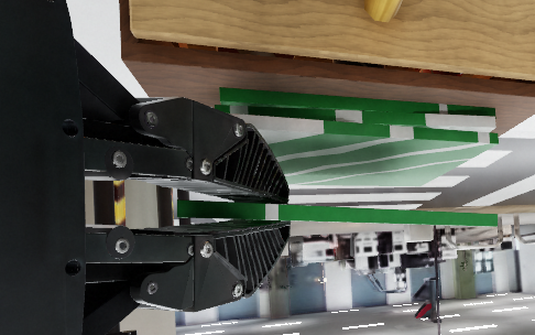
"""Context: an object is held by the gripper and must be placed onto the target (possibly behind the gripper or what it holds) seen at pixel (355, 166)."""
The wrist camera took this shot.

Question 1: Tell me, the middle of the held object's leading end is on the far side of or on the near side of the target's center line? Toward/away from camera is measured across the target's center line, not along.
near side

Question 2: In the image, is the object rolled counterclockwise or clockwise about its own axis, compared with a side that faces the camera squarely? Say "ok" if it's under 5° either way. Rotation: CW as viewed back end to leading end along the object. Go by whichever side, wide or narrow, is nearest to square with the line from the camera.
clockwise

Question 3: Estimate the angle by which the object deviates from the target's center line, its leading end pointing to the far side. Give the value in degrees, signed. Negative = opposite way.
-8

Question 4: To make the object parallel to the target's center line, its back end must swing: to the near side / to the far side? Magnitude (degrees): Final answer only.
near side, 8°

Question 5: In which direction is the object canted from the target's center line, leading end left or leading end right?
right

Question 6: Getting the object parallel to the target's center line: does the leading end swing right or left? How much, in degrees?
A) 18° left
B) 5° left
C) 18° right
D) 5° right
B
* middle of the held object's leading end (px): [337, 209]
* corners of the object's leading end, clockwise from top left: [176, 199], [498, 214], [413, 214], [208, 205]
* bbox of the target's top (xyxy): [227, 127, 500, 186]
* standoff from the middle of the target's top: 32.4 mm
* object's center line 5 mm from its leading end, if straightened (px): [338, 217]
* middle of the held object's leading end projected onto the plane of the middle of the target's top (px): [334, 157]
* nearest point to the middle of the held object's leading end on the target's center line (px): [359, 213]
